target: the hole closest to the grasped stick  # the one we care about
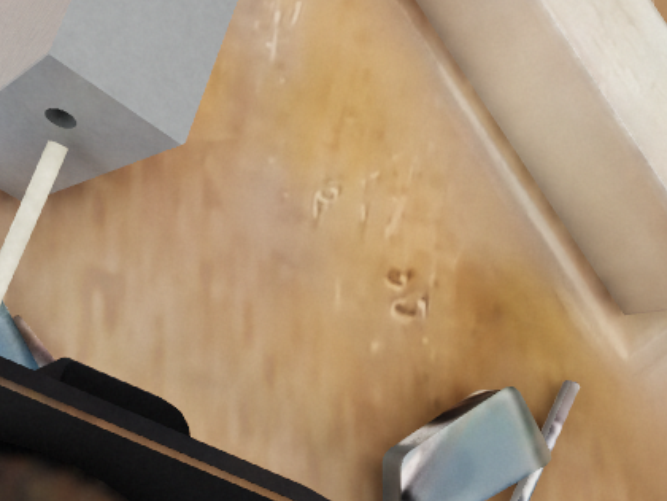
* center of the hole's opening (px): x=60, y=118
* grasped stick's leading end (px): x=58, y=145
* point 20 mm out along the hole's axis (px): x=26, y=201
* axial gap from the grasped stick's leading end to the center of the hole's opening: 0.003 m
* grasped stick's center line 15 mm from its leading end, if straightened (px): x=33, y=205
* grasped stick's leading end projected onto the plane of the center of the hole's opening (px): x=62, y=135
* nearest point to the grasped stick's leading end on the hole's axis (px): x=56, y=128
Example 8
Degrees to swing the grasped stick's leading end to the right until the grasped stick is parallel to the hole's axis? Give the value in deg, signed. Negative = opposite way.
-1
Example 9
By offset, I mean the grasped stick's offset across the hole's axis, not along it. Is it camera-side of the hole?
No.
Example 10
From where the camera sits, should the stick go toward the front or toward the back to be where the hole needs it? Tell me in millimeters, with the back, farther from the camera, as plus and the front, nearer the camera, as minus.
-7 mm
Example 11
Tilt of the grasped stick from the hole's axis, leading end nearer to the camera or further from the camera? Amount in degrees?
17 deg nearer
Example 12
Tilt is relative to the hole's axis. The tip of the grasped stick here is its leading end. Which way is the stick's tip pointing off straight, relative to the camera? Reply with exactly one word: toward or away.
toward
